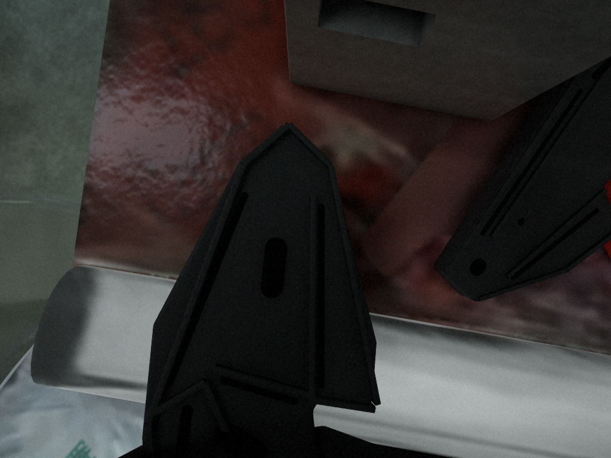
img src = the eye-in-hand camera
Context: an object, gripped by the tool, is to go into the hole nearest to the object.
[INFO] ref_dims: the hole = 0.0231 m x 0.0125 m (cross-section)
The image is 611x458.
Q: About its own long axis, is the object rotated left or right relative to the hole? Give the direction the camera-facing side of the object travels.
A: Right

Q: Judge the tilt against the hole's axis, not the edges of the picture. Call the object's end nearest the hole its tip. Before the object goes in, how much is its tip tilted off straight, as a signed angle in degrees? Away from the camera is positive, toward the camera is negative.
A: +4°

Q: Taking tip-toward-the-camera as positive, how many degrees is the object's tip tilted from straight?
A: -4 degrees

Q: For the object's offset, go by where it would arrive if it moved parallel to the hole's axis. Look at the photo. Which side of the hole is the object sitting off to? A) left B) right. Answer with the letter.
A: A

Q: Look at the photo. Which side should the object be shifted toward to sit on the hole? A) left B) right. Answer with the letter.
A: B

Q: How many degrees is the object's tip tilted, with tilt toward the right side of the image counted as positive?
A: -6°

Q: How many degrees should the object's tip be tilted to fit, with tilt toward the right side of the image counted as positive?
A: 6°

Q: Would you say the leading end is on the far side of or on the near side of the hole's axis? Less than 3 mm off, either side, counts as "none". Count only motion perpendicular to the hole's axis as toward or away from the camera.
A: none

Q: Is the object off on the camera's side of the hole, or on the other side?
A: the other side

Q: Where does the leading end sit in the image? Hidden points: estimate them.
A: (286, 129)

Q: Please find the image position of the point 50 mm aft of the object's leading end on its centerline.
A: (266, 368)

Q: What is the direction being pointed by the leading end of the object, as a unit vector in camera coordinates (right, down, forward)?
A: [0.08, -1.00, 0.05]

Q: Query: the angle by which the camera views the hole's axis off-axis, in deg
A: 60°

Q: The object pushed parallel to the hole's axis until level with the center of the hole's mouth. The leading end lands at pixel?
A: (307, 13)
